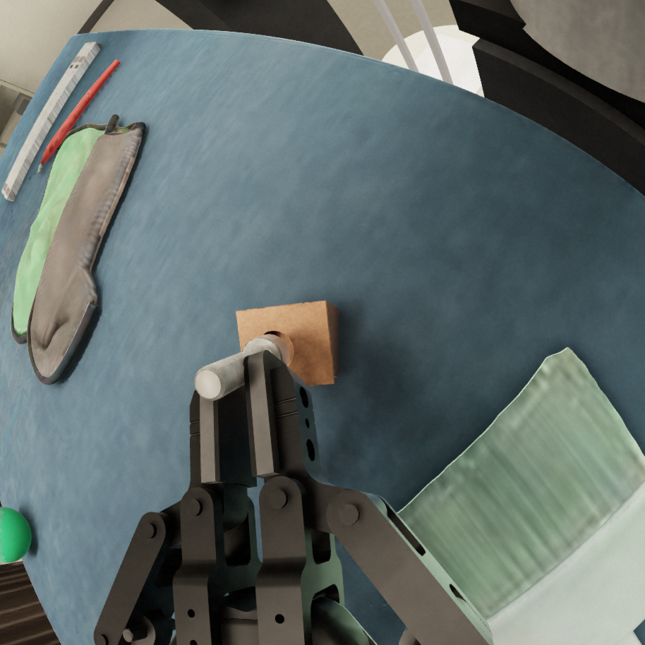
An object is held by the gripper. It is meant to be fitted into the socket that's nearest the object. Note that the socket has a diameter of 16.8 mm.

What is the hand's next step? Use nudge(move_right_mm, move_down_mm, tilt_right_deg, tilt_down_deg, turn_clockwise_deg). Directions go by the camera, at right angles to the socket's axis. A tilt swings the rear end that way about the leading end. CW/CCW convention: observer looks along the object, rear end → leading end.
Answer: nudge(-0.5, 0.3, 13, -3, 0)

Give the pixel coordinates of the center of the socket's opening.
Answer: [273, 351]

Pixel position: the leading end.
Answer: [270, 354]

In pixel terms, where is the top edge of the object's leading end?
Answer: [270, 333]

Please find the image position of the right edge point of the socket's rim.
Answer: [294, 351]

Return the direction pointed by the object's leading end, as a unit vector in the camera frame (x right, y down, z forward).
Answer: [0.37, -0.26, 0.89]

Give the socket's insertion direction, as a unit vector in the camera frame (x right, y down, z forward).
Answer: [0.16, -0.22, 0.96]

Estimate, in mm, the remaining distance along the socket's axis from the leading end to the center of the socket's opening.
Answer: Can't tell exactly when looking along the axis: roughly 0 to 18 mm. A side view would settle it.

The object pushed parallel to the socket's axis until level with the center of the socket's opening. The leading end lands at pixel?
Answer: [274, 350]
